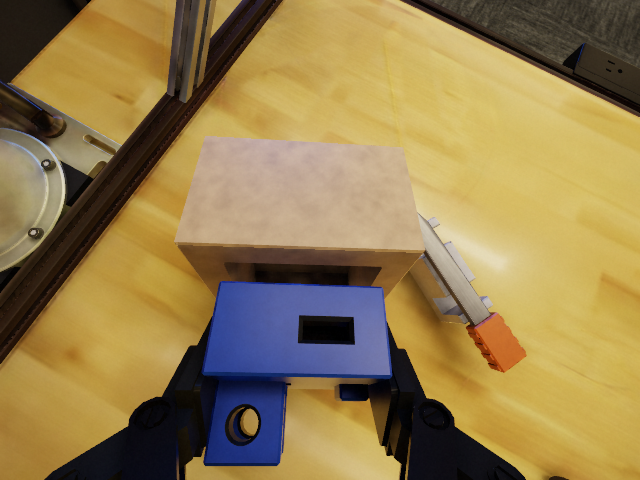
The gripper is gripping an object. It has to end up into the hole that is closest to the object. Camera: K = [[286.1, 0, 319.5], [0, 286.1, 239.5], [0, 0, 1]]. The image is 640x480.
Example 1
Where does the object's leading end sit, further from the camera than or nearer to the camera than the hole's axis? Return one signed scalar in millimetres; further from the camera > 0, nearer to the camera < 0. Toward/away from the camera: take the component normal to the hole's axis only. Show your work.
Leading end at (301, 312), hole at (302, 297)
Gap along the axis ≈ 10.5 mm
Pushed straight in, it lands at (301, 291)
Its miss has a component of 5.6 px nearer to the camera
Scale that way ≈ 0.65 px/mm
Offset = 5.6 / 0.65 = 8.6 mm
=> -8.6
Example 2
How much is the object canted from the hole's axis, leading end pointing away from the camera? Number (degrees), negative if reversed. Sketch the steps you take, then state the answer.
If it were straight, the object would be seen about 74° from end-on
It's seen about 74° from end-on
Its rear end leans 74 - 74 = 0°
=> 0
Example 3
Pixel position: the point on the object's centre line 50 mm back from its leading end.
(295, 434)
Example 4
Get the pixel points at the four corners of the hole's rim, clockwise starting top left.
(222, 262), (382, 266), (350, 319), (250, 317)
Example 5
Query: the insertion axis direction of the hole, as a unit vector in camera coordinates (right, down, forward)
[0.00, -0.86, 0.51]
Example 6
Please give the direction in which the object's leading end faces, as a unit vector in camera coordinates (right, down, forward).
[0.01, -0.86, 0.50]
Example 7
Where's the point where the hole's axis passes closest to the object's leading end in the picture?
(301, 317)
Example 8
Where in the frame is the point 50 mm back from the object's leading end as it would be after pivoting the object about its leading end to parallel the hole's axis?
(297, 434)
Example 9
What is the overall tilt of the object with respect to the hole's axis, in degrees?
1°
